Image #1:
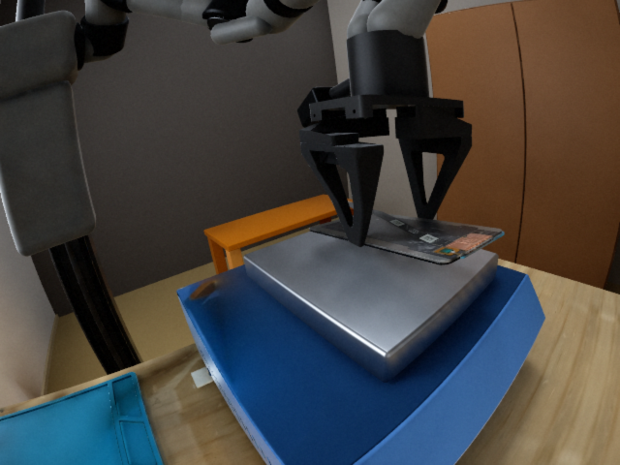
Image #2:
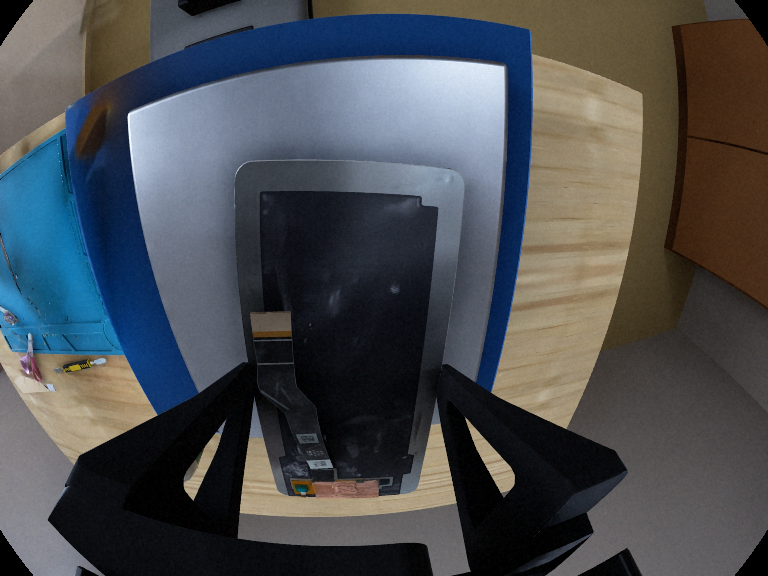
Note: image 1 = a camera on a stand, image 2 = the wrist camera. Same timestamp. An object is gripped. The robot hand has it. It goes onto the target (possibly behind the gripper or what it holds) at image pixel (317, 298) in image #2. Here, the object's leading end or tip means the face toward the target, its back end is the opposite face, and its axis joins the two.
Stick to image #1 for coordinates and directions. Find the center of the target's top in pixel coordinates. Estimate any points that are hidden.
(366, 255)
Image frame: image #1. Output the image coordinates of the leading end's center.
(395, 231)
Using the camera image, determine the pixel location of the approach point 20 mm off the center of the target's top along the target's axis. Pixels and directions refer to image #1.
(365, 233)
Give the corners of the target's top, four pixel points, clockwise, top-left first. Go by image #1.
(240, 253), (356, 213), (505, 254), (386, 355)
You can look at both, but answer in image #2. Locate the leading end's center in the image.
(346, 380)
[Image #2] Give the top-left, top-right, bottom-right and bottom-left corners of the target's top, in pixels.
(124, 99), (509, 64), (466, 426), (220, 437)
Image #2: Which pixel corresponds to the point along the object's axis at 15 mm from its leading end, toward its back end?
(347, 405)
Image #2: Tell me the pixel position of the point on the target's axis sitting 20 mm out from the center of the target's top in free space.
(312, 324)
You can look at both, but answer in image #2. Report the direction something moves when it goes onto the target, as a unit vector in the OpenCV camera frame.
[-0.10, -0.44, 0.89]
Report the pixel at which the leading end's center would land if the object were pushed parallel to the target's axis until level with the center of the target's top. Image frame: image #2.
(346, 344)
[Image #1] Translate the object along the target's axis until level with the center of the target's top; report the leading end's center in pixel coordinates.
(395, 259)
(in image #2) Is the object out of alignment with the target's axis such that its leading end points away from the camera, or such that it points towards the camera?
away
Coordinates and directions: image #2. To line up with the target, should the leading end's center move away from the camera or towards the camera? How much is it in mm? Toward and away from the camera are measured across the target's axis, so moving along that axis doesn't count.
22 mm towards
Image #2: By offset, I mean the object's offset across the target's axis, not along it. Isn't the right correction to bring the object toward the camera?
Yes
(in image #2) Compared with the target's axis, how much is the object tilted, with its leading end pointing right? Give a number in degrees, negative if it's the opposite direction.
0
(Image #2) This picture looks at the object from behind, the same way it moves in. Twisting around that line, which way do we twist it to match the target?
Counterclockwise.
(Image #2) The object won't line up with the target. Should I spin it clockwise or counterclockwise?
Spin it 5° counterclockwise.
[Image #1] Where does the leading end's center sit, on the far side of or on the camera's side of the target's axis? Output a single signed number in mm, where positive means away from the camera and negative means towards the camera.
-9
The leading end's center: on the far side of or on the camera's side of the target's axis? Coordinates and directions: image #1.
camera's side
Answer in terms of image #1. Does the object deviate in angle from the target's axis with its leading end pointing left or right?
right
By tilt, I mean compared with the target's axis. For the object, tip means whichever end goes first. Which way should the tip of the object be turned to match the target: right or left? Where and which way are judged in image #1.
Left
